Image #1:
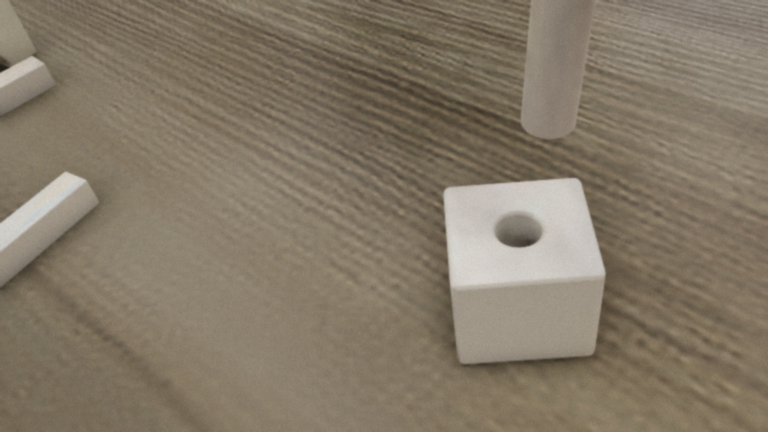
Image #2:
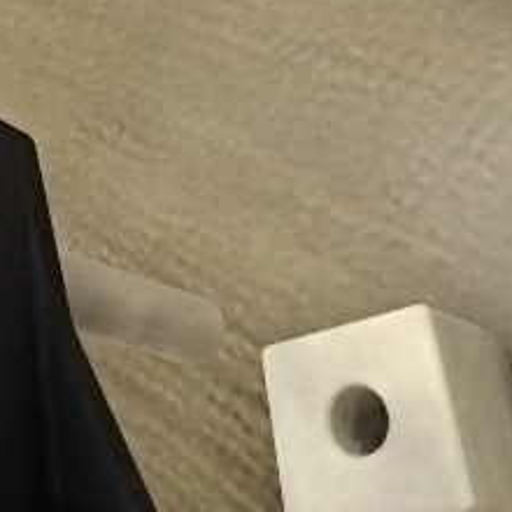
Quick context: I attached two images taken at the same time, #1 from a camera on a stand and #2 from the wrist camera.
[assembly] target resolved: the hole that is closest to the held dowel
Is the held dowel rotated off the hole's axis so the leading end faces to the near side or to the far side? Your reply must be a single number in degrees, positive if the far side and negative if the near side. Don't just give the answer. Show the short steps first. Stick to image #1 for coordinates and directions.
Leading end at (547, 122)
20 mm back along its center line: (561, 15)
If it were straight, that would be at (552, 13)
The difference has a component of 2.1 px to the near side
At about 3.58 px/mm, that's 2.1 / 3.58 = 0.6 mm
Its tail end leans asin(0.6 / 20) = 2° that way, so its leading end points to the far side
So: 2

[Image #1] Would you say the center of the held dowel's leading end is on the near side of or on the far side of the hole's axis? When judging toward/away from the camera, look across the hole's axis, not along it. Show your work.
Image #1: leading end at (547, 122), hole at (518, 227)
Image #2: leading end at (200, 332), hole at (355, 419)
Let g be the gap along the axis, d the offset away from image #1's camera, and s the offset to the right in image #1
s ≈ 4.9 mm
In image #1 it looks 17.3 mm out along the axis: 0.69 g + 0.73 d - 0.02 s = 17.3
In image #2 it looks -6.1 mm across the axis (down is positive): 0.97 d + 0.24 s = -6.1
Solving: g = 33.2 mm, d = -7.5 mm
So: Near side

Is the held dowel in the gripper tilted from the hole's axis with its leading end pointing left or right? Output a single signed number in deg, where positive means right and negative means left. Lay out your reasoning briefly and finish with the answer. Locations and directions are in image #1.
Leading end at (547, 122)
20 mm back along its center line: (561, 15)
If it were straight, that would be at (552, 13)
The difference has a component of 8.9 px right
At about 7.12 px/mm, that's 8.9 / 7.12 = 1.2 mm
Its tail end leans asin(1.2 / 20) = 3° that way, so its leading end points left
So: -3

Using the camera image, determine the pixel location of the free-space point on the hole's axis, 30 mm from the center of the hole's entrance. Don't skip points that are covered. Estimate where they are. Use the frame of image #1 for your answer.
(519, 110)

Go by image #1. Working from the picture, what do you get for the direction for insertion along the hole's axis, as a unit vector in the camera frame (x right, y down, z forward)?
[0.13, 0.70, 0.70]

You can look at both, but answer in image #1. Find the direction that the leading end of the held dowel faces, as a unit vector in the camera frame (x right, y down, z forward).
[0.07, 0.68, 0.73]

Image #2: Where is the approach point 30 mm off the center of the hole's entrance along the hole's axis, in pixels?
(243, 391)

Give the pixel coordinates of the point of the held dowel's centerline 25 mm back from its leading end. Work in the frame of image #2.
(72, 292)

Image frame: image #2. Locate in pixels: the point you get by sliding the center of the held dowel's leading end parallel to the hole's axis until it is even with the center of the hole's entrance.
(324, 369)

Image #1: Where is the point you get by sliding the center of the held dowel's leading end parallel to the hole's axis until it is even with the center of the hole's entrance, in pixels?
(542, 255)
